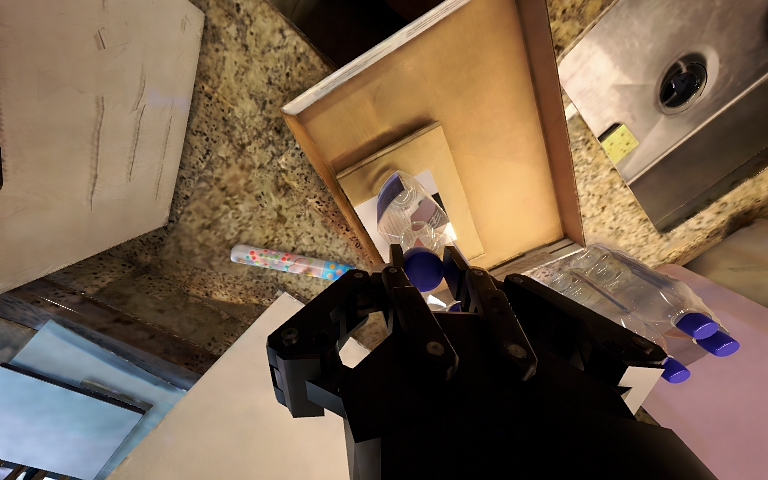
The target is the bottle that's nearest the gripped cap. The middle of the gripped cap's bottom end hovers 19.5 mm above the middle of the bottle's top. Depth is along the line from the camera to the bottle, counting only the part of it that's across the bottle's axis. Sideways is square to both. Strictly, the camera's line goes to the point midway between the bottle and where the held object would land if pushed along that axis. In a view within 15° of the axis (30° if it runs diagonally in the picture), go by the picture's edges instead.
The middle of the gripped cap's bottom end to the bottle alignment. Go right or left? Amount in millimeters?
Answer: right, 6.6 mm
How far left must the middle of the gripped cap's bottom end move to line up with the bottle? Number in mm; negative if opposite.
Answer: -6.6
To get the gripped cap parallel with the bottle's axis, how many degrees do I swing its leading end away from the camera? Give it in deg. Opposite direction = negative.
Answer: -16
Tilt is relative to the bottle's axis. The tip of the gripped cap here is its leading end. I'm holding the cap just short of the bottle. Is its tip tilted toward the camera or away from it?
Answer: Away from the camera.
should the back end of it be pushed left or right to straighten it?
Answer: left
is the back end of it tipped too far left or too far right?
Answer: right
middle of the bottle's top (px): (421, 246)
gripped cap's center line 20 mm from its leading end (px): (423, 272)
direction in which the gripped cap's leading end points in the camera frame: [-0.02, -0.16, 0.99]
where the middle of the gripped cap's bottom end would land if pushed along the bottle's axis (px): (414, 252)
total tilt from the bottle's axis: 16°
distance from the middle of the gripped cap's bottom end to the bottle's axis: 7.4 mm
